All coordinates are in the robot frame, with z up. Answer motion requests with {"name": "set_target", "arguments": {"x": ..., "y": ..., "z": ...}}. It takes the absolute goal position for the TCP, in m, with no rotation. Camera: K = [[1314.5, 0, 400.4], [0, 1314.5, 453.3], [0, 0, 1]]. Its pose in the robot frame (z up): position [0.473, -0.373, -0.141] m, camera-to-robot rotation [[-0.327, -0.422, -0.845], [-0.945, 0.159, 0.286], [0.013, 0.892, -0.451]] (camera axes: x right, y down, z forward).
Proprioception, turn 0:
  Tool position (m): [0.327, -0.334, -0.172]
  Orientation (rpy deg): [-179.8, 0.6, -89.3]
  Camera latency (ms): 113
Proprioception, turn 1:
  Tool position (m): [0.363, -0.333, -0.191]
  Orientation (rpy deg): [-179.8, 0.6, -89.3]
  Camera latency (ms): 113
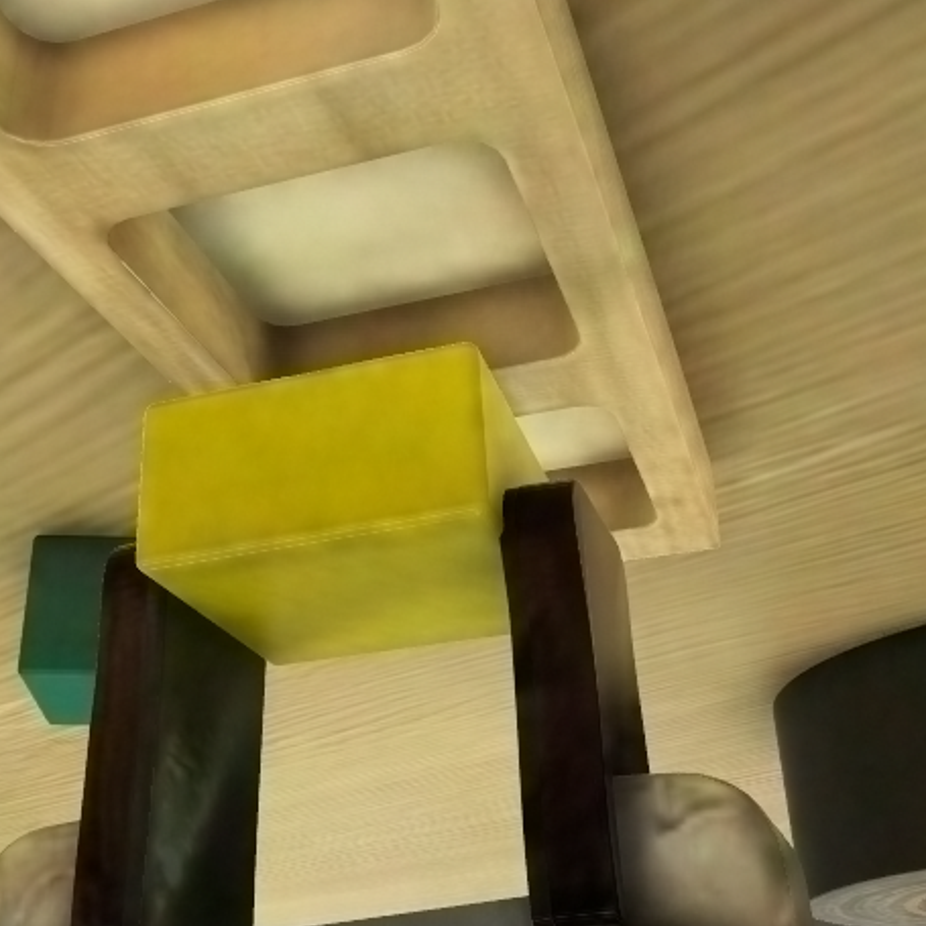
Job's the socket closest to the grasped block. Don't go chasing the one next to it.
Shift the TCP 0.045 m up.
{"name": "set_target", "arguments": {"x": 0.363, "y": -0.333, "z": -0.146}}

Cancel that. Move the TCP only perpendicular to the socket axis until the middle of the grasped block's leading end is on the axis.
{"name": "set_target", "arguments": {"x": 0.365, "y": -0.333, "z": -0.191}}

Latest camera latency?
113 ms
